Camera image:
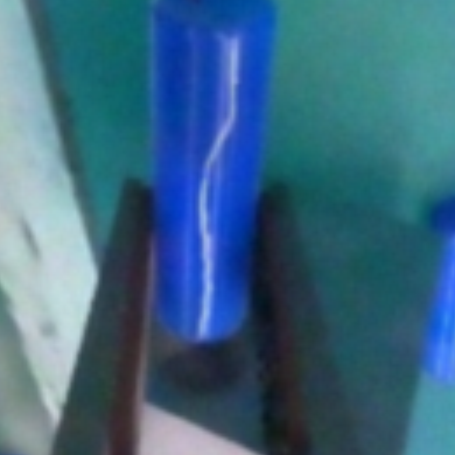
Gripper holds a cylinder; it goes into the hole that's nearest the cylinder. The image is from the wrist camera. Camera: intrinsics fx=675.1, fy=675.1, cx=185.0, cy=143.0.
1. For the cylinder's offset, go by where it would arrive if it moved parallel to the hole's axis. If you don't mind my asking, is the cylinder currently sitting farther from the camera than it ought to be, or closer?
farther
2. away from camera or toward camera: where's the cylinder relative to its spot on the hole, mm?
away from camera, 2.8 mm
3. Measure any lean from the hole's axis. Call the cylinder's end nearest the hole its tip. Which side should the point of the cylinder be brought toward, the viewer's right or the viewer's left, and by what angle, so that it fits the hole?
The viewer's left, 3°
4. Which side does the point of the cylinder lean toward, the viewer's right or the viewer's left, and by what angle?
The viewer's right, 3°
